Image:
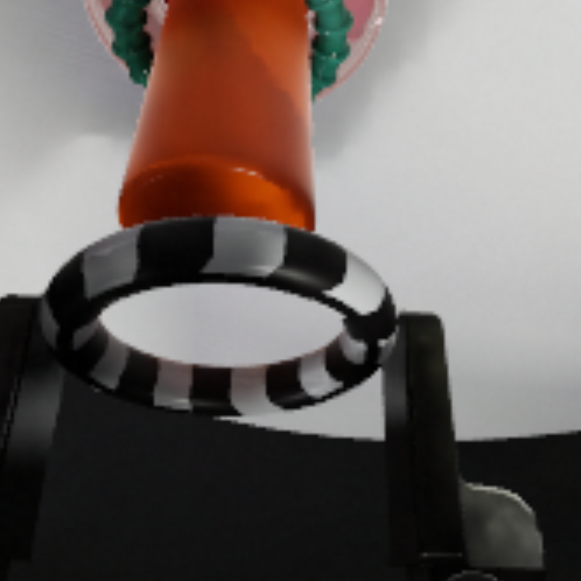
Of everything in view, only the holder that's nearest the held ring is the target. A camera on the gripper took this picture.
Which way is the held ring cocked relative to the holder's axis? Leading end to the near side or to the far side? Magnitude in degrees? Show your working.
Leading end at [227, 306]
10 mm back along its center line: [223, 358]
If it were straight, that would be at [223, 358]
The difference has a component of 0.1 px to the far side
At about 2.63 px/mm, that's 0.1 / 2.63 = 0.0 mm
Its back end leans asin(0.0 / 10) = 0° that way
Answer: 0 degrees
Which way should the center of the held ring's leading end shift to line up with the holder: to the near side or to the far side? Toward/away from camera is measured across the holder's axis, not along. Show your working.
Leading end at [227, 306], holder at [216, 232]
Gap along the axis ≈ 19.5 mm
Pushed straight on, it lands at [234, 220]
Its miss has a component of 13.3 px to the near side
Scale that way ≈ 2.97 px/mm
Offset = 13.3 / 2.97 = 4.5 mm
Answer: Far side
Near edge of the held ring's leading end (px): [238, 208]
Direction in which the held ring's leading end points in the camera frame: [-0.02, -0.76, 0.64]
